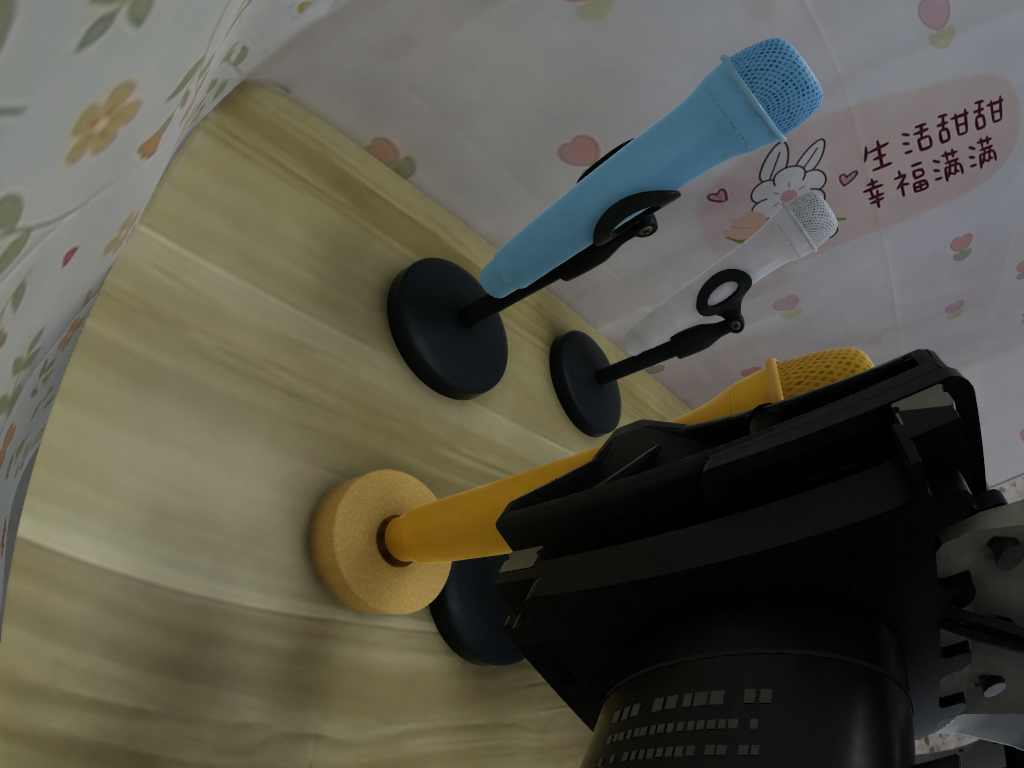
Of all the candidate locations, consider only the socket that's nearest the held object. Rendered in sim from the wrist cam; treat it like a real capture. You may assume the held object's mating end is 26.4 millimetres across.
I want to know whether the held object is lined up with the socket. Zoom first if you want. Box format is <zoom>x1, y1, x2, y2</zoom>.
<zoom>350, 430, 540, 620</zoom>
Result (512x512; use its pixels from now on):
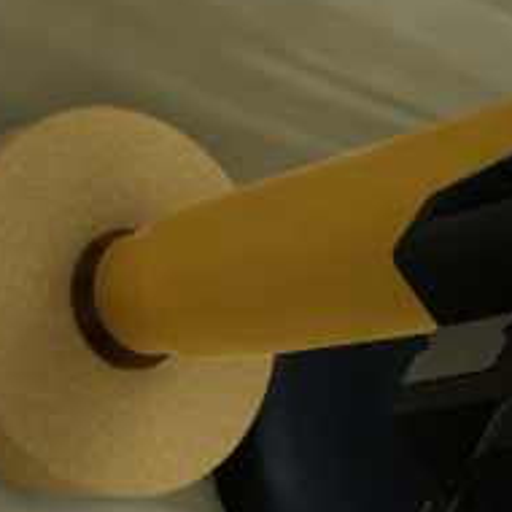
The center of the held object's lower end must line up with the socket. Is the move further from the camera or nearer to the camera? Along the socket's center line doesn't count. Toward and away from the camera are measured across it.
nearer
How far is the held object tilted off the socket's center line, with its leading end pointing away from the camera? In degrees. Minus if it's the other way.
0
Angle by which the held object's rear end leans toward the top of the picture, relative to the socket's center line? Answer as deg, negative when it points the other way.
1
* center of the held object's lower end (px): [141, 294]
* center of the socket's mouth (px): [130, 299]
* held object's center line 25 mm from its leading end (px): [222, 278]
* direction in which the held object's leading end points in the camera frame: [-0.75, 0.34, 0.57]
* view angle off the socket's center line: 37°
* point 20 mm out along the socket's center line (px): [192, 288]
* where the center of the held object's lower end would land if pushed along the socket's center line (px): [136, 295]
